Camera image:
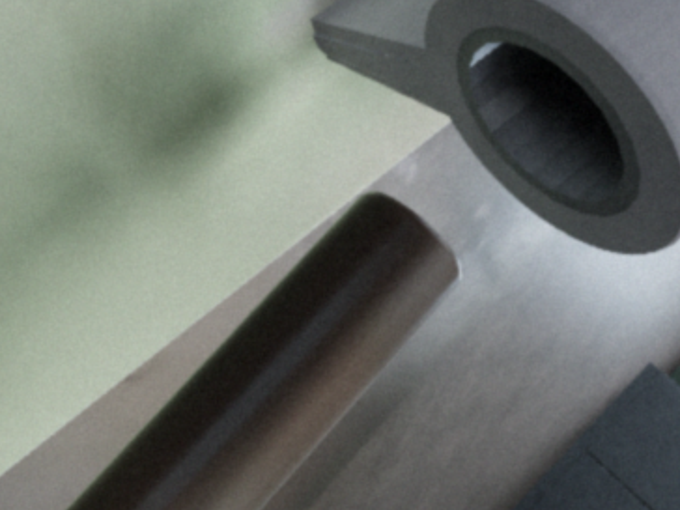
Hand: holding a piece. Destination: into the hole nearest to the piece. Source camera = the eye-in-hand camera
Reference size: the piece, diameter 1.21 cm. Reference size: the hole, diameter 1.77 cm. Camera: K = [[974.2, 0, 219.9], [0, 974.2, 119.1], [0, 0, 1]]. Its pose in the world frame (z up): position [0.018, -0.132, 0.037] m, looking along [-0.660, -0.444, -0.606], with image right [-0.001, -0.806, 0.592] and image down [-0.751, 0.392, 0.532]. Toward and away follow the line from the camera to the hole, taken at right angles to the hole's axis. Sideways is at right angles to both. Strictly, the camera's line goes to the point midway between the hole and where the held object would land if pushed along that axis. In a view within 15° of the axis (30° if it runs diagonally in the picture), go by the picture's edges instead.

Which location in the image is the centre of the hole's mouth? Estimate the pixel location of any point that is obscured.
(541, 123)
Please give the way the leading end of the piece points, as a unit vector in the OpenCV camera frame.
[0.69, -0.69, 0.22]
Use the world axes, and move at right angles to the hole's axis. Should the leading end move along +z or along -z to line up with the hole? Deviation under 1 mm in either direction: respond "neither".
+z
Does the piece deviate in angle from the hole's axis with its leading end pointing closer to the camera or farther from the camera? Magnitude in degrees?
5° closer
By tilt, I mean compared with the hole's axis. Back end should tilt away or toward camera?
toward
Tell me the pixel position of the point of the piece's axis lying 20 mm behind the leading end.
(270, 390)
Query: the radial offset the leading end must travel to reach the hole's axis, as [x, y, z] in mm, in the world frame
[5.6, 1.4, 2.4]
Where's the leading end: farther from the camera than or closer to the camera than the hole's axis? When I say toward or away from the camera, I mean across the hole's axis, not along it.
Farther
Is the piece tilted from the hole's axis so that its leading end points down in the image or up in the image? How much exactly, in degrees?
8° up
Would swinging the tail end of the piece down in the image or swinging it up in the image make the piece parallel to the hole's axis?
Up
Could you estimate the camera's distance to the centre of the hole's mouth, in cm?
9.4 cm
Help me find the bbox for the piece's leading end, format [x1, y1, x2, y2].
[366, 185, 467, 277]
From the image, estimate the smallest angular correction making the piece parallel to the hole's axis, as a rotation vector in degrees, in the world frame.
[-5, -1, -8]
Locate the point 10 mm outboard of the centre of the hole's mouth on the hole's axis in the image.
(463, 186)
